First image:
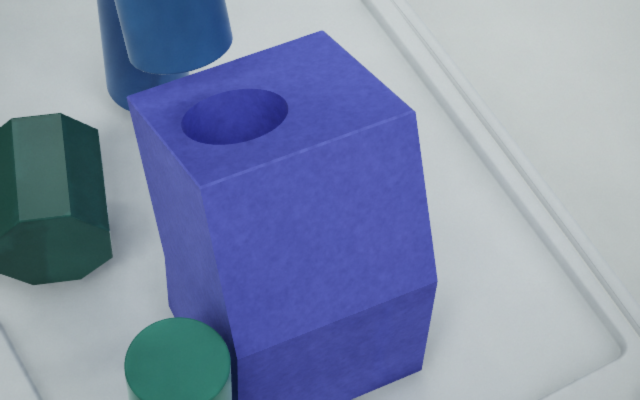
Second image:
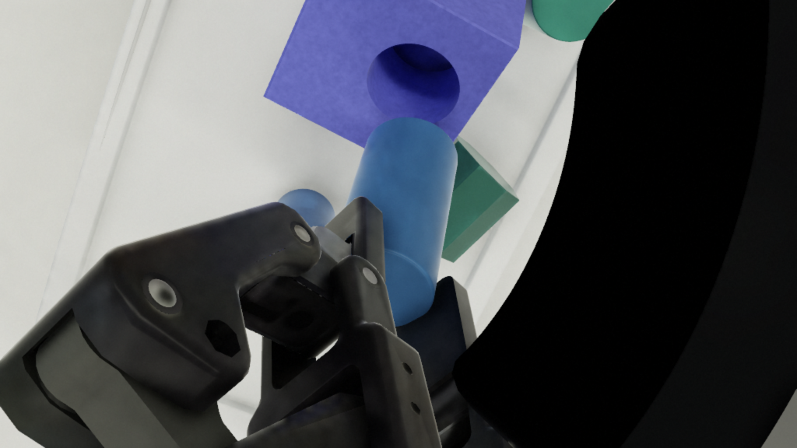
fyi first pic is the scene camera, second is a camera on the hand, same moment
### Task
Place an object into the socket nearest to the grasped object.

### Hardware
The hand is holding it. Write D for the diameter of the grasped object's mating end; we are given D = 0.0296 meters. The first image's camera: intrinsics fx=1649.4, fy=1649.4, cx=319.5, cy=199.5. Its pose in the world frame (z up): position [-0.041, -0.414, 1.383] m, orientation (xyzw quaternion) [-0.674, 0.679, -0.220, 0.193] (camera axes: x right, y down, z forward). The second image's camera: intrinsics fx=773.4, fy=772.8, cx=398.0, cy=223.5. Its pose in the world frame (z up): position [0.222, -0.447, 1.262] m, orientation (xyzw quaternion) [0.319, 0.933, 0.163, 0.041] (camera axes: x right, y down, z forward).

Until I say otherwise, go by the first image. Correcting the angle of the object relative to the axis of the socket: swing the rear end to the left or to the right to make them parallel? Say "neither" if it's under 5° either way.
neither
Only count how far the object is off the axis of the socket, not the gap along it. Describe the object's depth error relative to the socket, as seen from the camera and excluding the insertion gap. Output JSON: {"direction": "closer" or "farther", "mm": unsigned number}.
{"direction": "farther", "mm": 7}
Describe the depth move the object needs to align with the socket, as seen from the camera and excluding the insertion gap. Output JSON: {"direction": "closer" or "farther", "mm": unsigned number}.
{"direction": "closer", "mm": 7}
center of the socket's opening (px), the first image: (234, 116)
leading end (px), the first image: (181, 48)
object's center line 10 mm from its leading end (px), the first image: (173, 16)
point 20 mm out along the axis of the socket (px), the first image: (222, 53)
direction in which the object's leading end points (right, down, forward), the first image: [0.15, 0.82, 0.56]
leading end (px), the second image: (411, 155)
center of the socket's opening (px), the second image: (412, 86)
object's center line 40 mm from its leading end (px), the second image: (390, 239)
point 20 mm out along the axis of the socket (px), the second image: (401, 120)
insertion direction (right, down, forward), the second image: [0.19, -0.65, 0.73]
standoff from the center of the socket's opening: 20 mm
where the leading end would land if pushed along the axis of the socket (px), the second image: (422, 119)
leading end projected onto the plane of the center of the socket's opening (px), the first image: (194, 111)
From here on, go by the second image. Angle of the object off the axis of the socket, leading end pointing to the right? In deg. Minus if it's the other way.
-1
